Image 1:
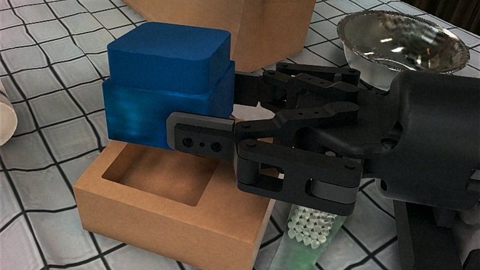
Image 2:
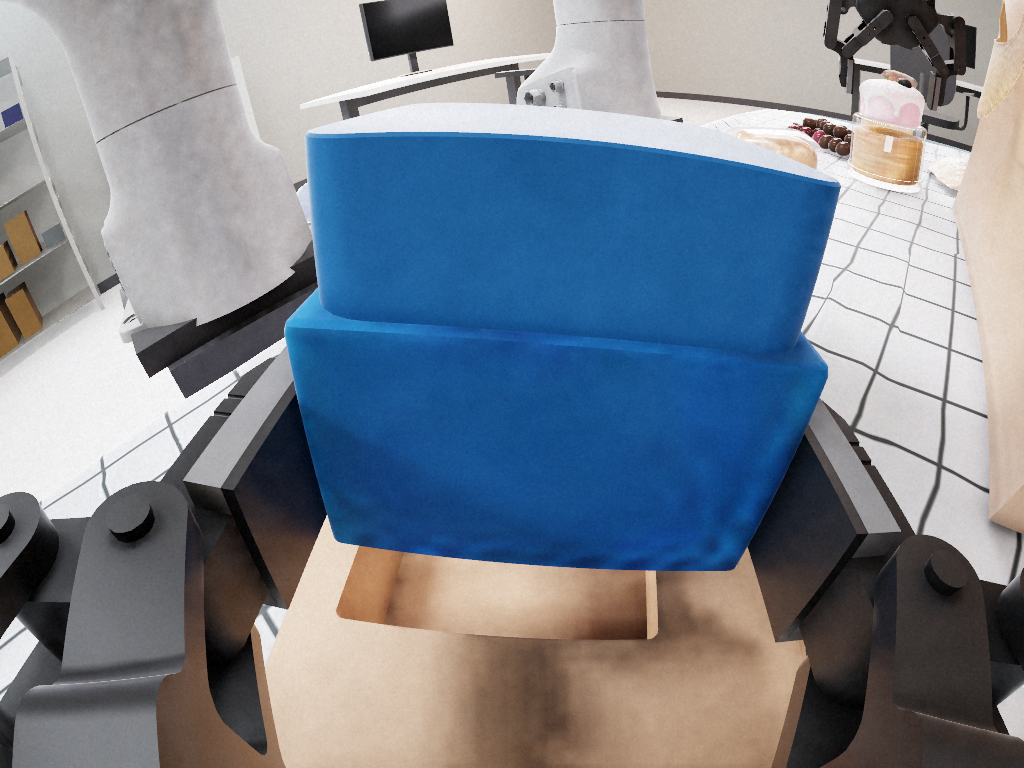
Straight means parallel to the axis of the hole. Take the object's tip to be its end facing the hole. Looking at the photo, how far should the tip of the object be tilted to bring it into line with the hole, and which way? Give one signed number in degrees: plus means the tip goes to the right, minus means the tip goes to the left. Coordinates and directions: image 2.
10.9°

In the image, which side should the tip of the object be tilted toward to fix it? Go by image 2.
Right

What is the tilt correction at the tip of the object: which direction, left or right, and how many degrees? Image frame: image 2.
Right, 10.9°

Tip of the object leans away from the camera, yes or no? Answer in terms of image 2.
No

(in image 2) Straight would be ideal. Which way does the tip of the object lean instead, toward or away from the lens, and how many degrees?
Toward the lens, 2.8°

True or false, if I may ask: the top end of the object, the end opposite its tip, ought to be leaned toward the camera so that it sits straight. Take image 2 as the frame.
True

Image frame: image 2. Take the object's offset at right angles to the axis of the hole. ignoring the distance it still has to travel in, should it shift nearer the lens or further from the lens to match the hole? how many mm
further from the lens, 3 mm

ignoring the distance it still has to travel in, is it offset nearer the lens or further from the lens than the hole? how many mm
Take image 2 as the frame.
nearer the lens, 3 mm

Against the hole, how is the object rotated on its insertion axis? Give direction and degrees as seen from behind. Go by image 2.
Anticlockwise 3.5°

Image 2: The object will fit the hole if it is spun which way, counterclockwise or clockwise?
clockwise

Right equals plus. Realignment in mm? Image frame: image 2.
-10 mm
